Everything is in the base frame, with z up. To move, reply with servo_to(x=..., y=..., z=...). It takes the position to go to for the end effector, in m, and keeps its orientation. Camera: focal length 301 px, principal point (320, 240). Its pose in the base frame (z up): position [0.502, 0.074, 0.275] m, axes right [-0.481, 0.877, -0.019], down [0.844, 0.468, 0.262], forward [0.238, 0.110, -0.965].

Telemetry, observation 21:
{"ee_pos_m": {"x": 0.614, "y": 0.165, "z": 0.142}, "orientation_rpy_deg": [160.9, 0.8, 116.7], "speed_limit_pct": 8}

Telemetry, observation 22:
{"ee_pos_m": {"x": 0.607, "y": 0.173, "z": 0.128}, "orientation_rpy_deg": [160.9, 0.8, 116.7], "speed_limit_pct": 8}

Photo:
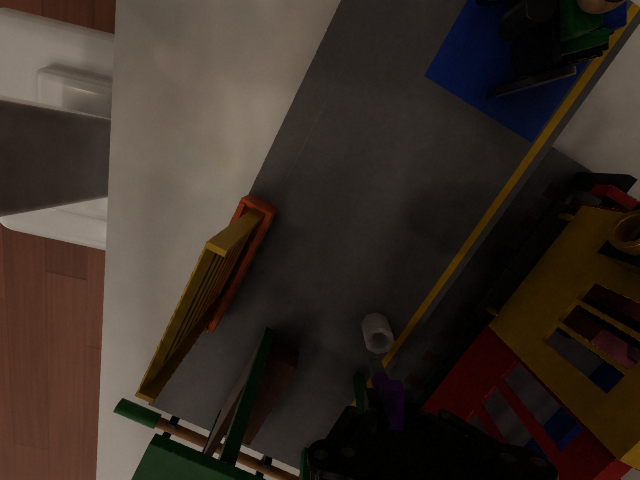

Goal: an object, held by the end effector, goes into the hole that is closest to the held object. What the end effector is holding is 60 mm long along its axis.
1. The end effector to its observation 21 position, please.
servo_to(x=0.614, y=0.165, z=0.142)
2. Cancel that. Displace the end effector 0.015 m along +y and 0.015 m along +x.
servo_to(x=0.622, y=0.188, z=0.128)
